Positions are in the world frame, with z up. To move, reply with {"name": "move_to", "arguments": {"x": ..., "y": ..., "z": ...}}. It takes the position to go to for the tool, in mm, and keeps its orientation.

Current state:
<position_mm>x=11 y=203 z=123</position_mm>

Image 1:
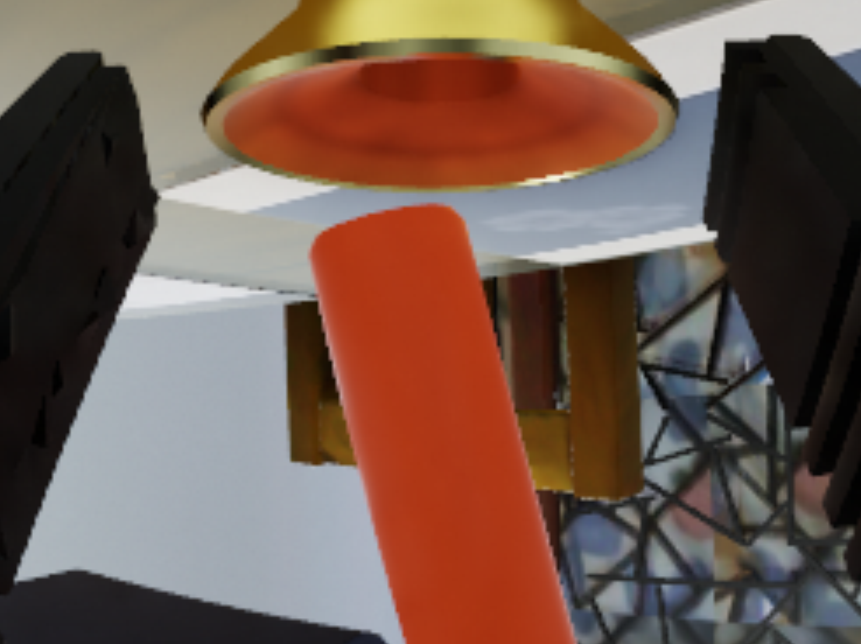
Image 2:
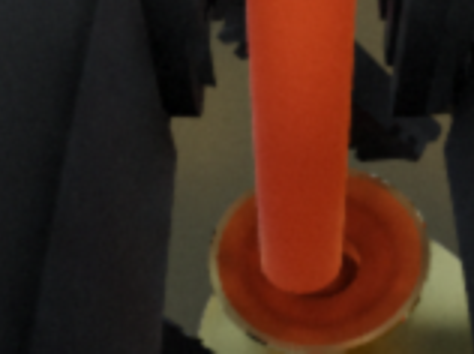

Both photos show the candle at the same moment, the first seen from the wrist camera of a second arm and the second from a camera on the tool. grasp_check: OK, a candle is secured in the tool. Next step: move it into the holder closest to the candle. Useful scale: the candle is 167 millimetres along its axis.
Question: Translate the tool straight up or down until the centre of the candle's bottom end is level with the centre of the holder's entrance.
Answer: {"name": "move_to", "arguments": {"x": 11, "y": 203, "z": 117}}
